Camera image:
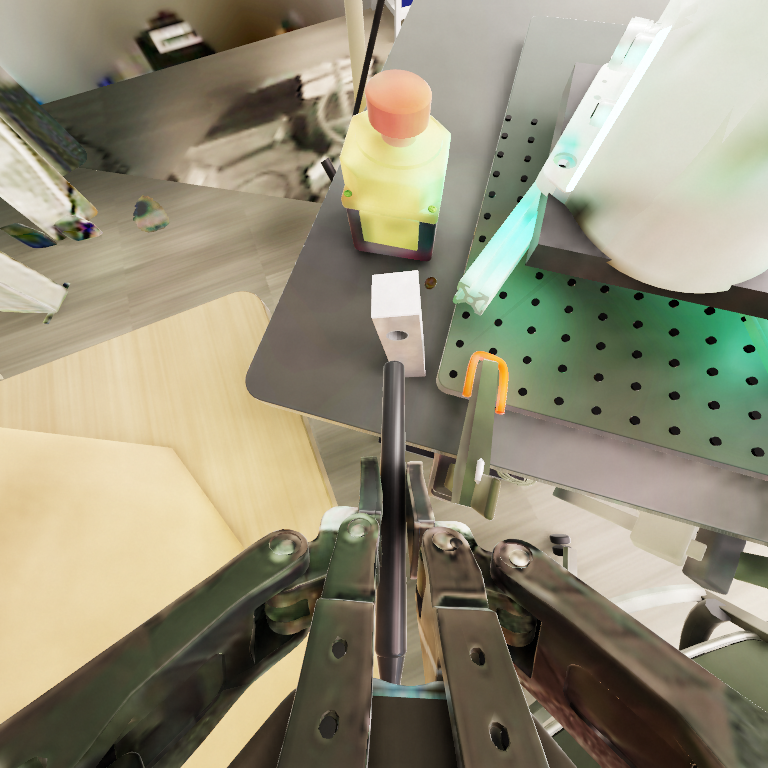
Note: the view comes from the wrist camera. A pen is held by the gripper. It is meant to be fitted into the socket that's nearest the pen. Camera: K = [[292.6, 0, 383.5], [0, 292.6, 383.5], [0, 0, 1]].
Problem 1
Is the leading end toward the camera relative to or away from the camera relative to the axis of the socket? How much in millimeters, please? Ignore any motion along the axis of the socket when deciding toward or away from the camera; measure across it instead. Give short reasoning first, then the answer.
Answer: Leading end at [394, 364], socket at [397, 335]
Gap along the axis ≈ 18.2 mm
Pushed straight in, it lands at [393, 333]
Its miss has a component of 2.1 px toward the camera
Scale that way ≈ 0.83 px/mm
Offset = 2.1 / 0.83 = 2.5 mm
Final answer: Toward, 2.5 mm
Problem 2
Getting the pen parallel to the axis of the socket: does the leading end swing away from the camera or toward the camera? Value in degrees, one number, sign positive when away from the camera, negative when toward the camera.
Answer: -12
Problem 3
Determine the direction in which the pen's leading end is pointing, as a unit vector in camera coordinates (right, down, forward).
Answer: [0.02, -0.87, 0.49]
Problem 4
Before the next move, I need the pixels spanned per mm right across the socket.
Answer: 1.8
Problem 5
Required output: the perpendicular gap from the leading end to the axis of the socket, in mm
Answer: 3.2 mm
